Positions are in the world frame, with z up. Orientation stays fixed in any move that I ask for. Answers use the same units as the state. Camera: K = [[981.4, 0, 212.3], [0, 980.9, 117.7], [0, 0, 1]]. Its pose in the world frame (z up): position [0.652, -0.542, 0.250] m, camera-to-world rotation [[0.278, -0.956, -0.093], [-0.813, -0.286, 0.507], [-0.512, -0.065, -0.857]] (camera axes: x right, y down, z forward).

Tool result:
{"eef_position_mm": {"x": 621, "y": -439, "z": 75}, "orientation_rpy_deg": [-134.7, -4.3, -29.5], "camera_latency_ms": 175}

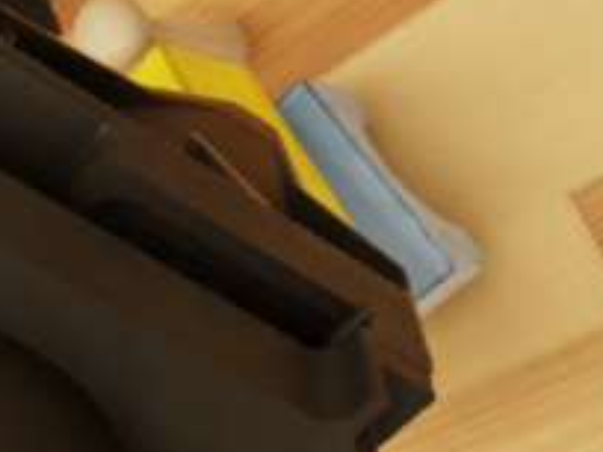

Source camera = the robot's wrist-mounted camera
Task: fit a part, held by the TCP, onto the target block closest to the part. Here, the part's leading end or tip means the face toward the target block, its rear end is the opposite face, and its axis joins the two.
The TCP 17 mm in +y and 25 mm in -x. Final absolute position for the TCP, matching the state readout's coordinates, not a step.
{"x": 596, "y": -422, "z": 75}
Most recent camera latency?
175 ms
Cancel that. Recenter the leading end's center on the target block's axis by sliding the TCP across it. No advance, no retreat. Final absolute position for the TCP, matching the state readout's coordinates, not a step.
{"x": 621, "y": -439, "z": 75}
